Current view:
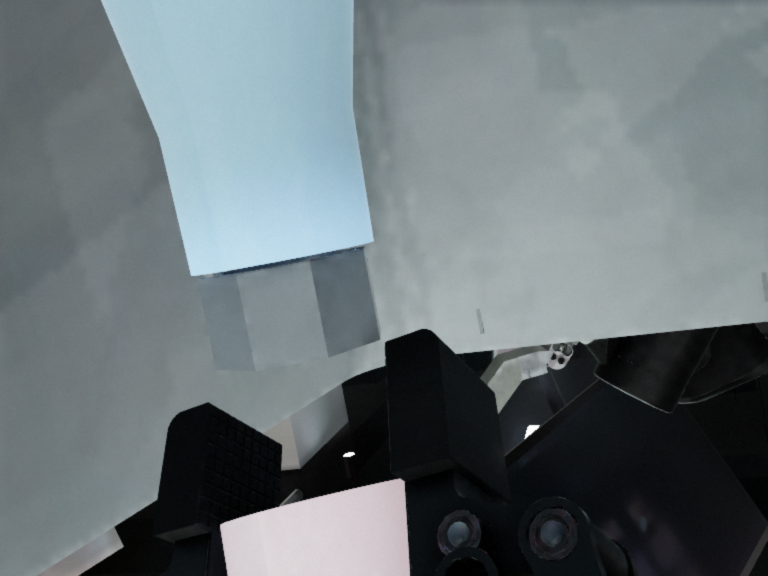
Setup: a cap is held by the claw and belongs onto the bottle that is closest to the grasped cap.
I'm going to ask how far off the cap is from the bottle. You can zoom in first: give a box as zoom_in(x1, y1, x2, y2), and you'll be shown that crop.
zoom_in(90, 146, 520, 576)
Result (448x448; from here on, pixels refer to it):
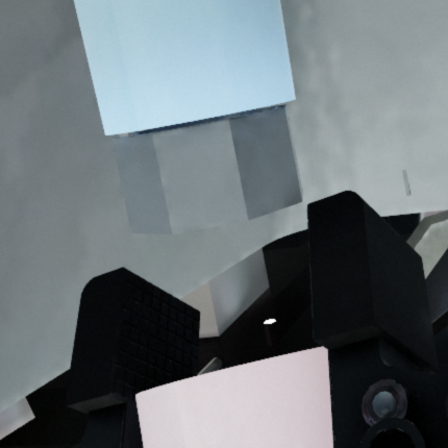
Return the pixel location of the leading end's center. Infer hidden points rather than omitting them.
[252, 367]
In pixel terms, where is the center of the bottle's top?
[220, 211]
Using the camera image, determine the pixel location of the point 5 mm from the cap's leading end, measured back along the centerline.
[260, 407]
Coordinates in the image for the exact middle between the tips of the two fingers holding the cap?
[249, 286]
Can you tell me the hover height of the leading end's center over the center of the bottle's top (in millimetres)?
19.6 mm
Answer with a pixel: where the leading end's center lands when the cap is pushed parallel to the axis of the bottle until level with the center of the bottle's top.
[223, 220]
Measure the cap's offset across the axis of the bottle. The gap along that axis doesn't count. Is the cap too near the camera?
Yes
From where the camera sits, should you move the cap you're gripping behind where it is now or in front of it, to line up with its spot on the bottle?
Behind
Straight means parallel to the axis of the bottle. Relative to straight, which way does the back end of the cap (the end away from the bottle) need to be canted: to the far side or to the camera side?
Far side
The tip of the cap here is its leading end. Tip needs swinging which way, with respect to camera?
Toward the camera.
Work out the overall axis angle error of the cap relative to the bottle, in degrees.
22°
